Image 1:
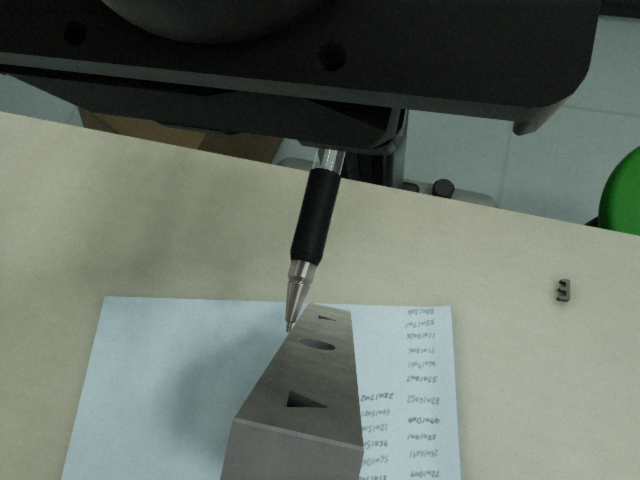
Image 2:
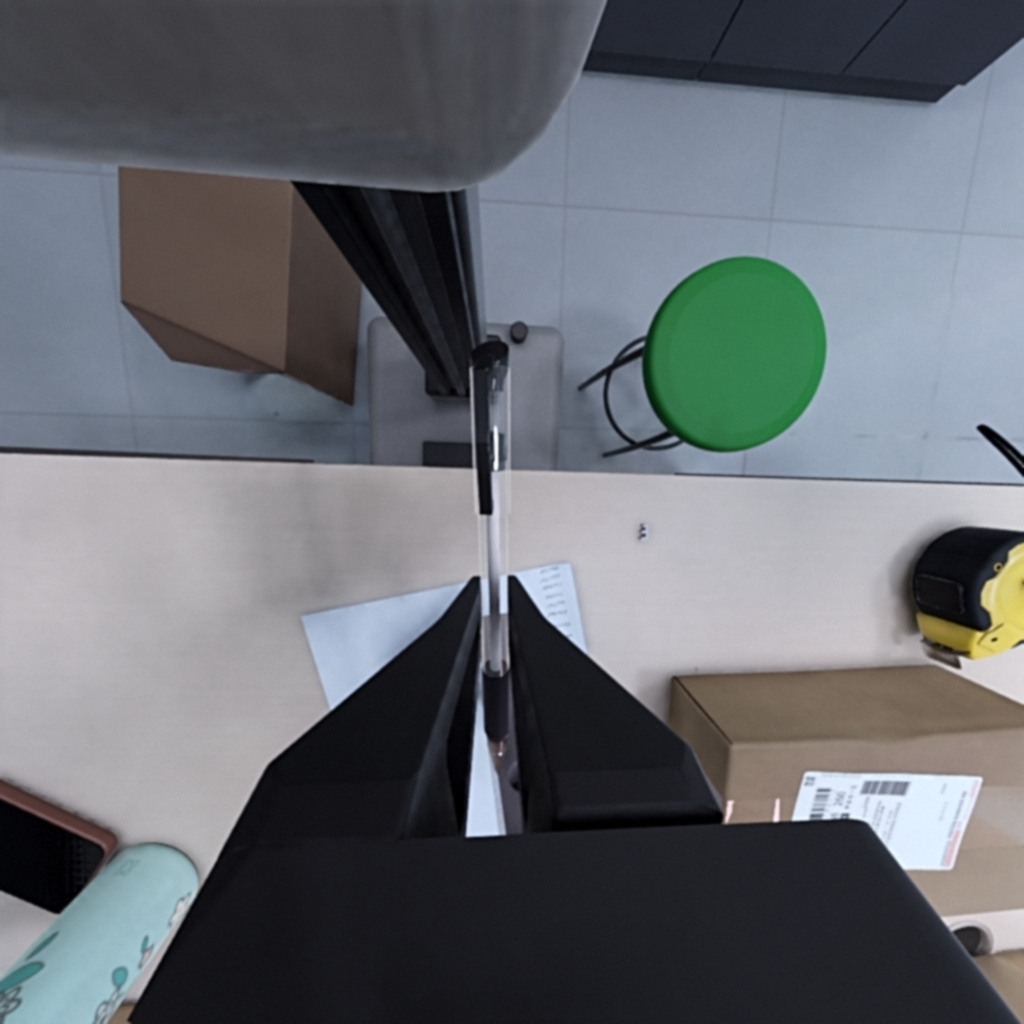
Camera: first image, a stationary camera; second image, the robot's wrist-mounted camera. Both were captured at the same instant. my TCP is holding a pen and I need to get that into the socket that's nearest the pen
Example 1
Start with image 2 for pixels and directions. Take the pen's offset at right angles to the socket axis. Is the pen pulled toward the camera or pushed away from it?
pulled
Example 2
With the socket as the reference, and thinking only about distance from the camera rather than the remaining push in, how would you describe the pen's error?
Closer to the camera than the target
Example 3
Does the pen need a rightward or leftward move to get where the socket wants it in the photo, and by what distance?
Rightward, 9.9 mm
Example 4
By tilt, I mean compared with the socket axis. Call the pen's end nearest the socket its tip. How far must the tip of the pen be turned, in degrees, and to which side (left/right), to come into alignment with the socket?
3 degrees, left
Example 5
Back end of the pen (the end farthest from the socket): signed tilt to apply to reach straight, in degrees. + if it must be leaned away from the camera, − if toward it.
-13°
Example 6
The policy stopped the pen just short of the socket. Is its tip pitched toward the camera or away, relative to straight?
Its tip is pitched toward the camera.
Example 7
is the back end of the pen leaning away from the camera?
yes
